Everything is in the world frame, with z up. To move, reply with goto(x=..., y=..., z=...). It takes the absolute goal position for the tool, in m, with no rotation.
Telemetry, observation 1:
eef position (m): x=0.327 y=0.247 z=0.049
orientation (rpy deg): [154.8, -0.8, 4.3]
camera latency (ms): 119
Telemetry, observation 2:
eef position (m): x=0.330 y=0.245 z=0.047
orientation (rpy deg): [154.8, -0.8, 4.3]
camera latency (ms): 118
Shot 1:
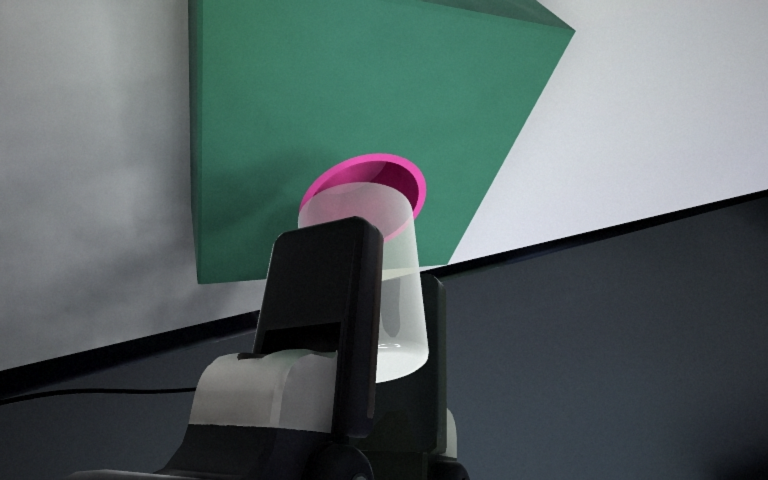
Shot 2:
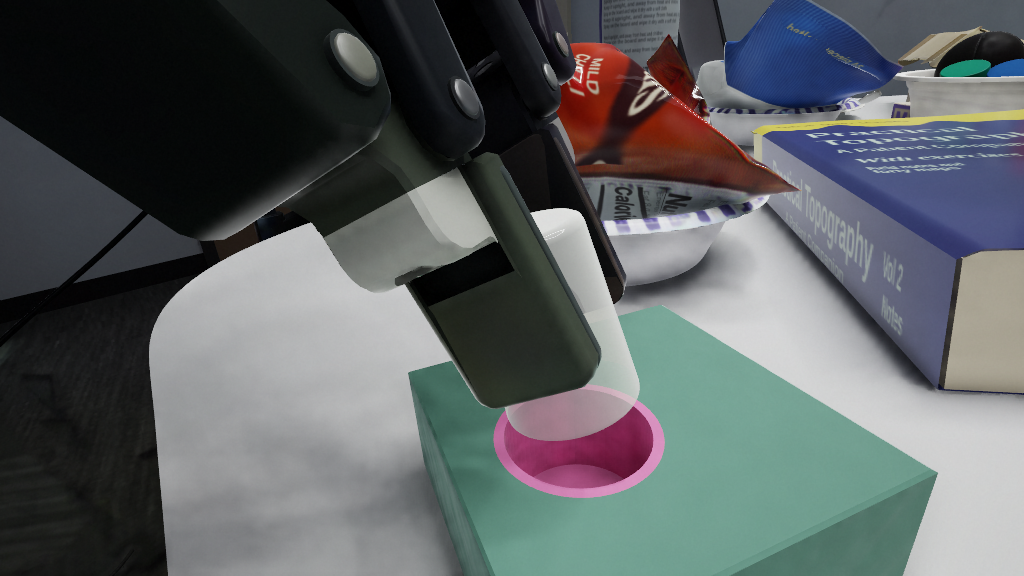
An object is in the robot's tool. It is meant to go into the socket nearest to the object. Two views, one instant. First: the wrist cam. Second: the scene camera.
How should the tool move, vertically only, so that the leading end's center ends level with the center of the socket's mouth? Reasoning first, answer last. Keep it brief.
Now at x=0.330 y=0.245 z=0.047
Move by x=0.000 y=0.000 z=-0.005
x: 0.330 + 0.000 = 0.330
y: 0.245 + 0.000 = 0.245
z: 0.047 - 0.005 = 0.042
Final answer: goto(x=0.330, y=0.245, z=0.042)
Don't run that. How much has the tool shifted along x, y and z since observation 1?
x=0.003 y=-0.002 z=-0.002
